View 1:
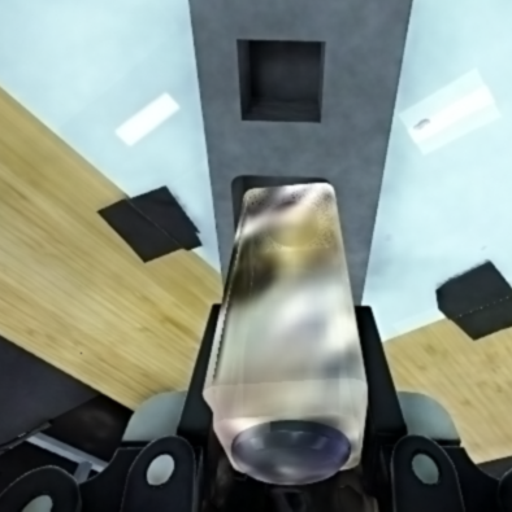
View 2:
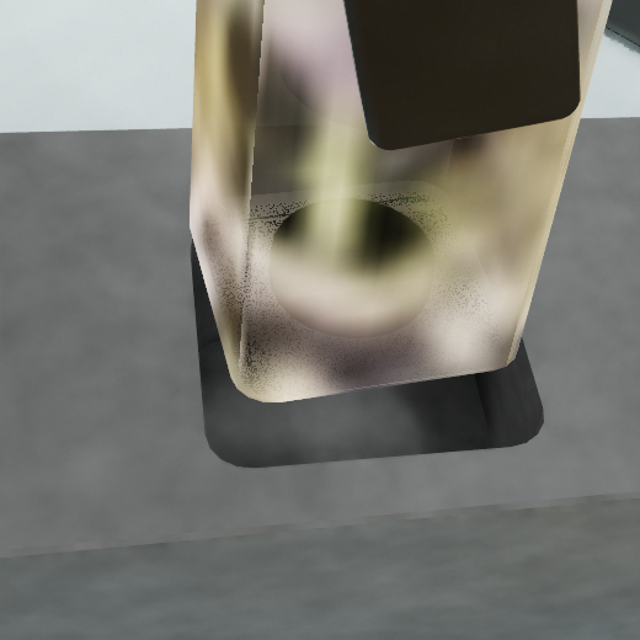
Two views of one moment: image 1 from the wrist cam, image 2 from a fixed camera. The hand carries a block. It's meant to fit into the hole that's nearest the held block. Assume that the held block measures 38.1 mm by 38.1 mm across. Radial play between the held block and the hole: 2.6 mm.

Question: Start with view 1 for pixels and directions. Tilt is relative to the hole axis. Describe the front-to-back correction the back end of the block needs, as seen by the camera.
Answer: Leaning toward the camera

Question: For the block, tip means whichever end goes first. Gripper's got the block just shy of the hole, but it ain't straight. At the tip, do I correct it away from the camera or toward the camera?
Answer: Away

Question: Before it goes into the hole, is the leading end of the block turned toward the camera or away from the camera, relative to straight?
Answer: toward

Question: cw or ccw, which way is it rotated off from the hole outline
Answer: ccw

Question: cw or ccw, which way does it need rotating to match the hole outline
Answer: cw

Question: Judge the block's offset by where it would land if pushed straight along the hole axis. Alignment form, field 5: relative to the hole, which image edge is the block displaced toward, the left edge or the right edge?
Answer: Right edge

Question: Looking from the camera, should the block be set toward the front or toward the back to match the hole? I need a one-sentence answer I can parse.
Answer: It should be set toward the back.

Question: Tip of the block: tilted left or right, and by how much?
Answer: Left by 2°

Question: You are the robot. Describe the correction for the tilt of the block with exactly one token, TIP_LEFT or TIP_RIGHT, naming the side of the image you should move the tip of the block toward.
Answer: TIP_RIGHT

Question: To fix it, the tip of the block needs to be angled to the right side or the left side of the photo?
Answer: It needs to be angled to the right side.

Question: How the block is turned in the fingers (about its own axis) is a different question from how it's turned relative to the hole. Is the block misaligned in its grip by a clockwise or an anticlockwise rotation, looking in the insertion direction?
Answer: Anticlockwise

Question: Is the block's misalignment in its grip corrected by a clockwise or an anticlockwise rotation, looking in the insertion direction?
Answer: Clockwise
